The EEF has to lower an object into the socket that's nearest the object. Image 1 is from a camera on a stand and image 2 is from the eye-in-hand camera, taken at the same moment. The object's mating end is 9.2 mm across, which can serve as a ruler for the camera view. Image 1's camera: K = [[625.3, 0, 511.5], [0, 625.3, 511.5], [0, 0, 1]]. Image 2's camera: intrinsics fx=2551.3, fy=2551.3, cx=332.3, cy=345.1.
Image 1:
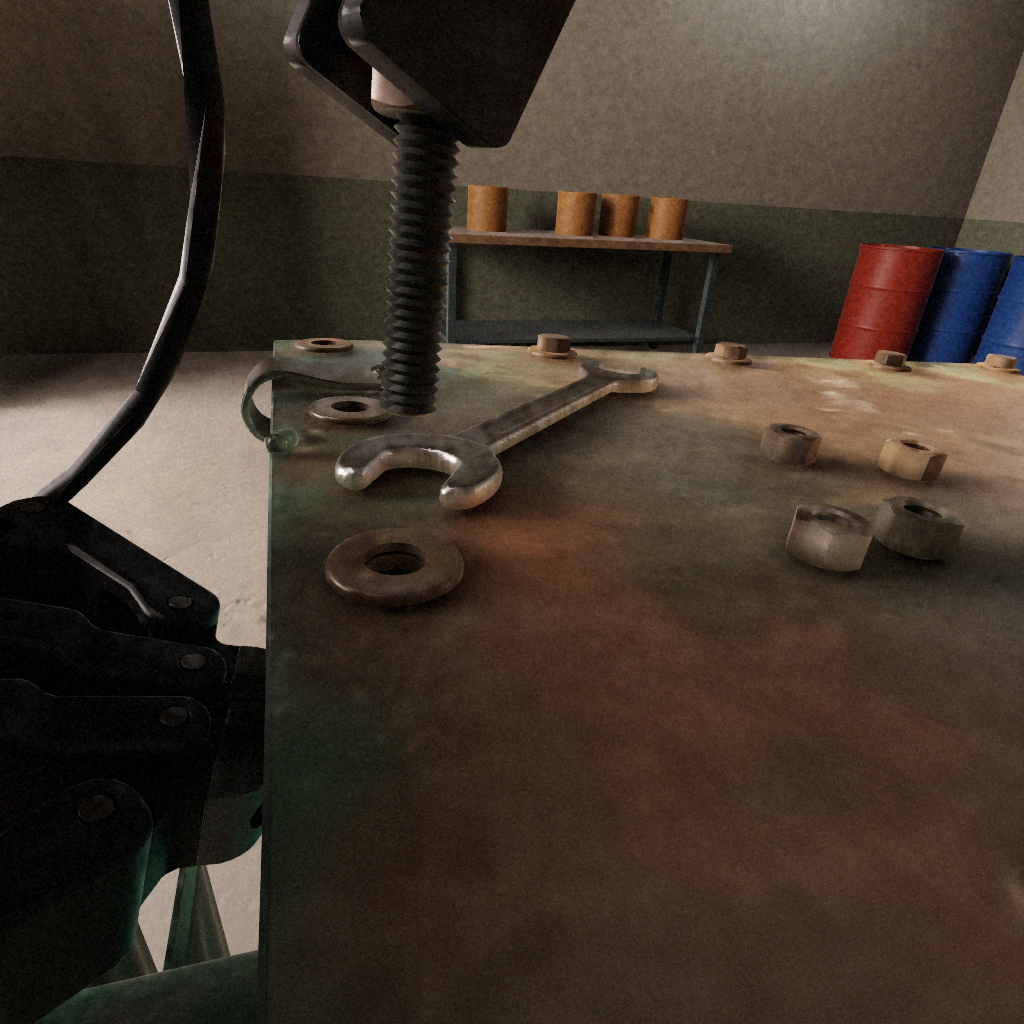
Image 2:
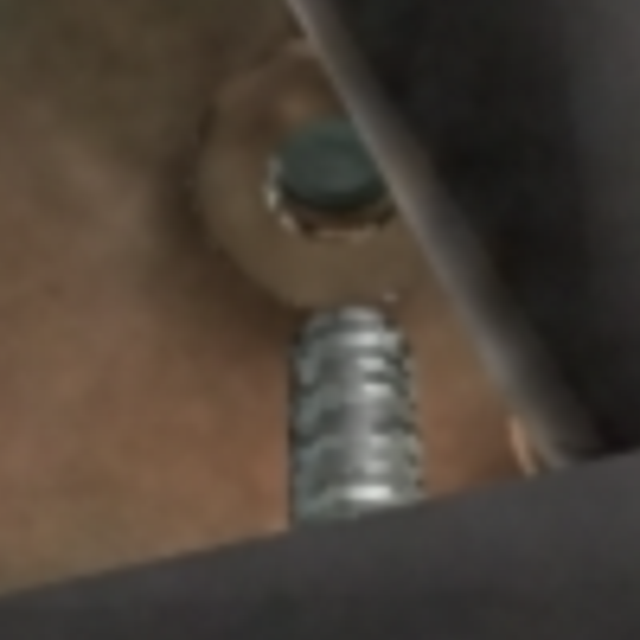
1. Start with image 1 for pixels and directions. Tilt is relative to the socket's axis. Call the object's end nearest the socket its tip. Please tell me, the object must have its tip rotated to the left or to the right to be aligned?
To the right.
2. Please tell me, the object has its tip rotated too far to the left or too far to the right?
Too far to the left.
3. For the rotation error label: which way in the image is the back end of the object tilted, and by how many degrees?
Right, 2°
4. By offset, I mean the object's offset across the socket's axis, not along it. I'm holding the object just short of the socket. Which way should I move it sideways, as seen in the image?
Left.
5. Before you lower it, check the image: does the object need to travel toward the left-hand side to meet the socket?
Yes
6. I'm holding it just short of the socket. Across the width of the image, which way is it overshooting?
To the right.
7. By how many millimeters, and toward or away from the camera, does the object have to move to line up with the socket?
1.0 mm toward the camera.
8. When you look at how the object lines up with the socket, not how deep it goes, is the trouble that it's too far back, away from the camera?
Yes
